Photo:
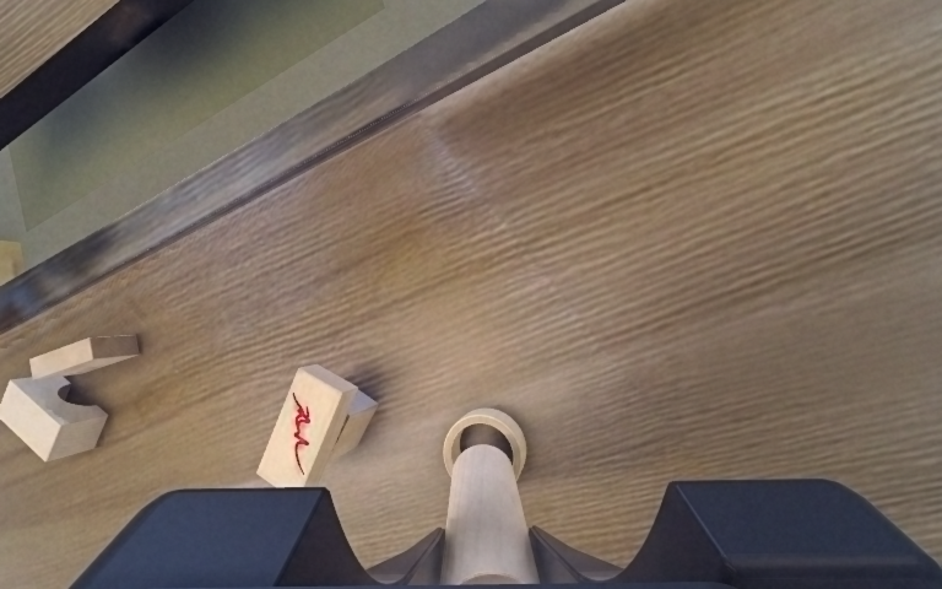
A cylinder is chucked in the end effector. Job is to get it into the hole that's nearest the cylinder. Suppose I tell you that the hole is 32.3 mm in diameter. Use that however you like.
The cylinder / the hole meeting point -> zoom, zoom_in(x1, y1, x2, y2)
zoom_in(310, 309, 590, 589)
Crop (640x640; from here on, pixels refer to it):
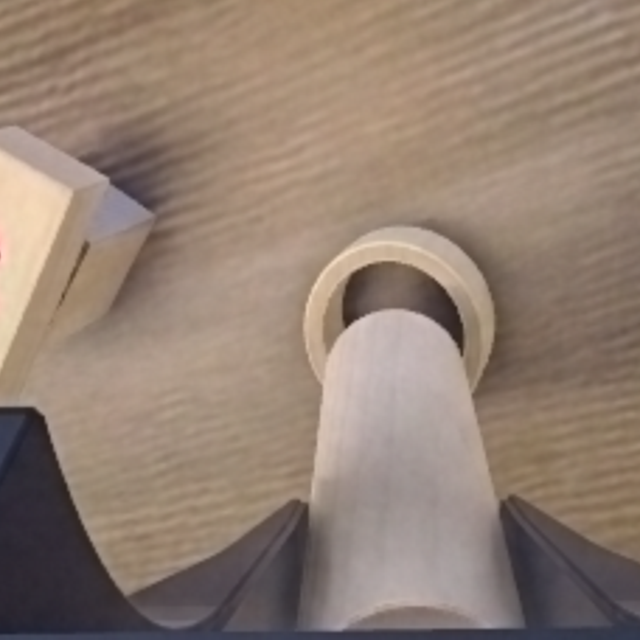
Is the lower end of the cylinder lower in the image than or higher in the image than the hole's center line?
Lower
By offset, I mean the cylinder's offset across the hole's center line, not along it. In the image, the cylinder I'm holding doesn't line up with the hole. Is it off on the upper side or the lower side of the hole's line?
lower
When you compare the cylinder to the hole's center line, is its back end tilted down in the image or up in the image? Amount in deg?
2° down
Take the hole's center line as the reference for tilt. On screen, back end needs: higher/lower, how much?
Higher, 2°
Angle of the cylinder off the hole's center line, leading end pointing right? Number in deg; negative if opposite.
-15
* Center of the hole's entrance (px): (391, 336)
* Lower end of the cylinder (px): (394, 379)
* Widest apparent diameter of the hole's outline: 156 px
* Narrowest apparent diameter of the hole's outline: 140 px
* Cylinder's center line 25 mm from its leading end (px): (398, 439)
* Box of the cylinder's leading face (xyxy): [324, 309, 465, 449]
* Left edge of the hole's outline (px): (320, 328)
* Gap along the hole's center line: 9.4 mm
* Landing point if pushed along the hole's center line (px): (405, 363)
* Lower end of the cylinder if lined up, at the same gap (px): (380, 351)
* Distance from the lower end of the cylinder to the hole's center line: 6.4 mm
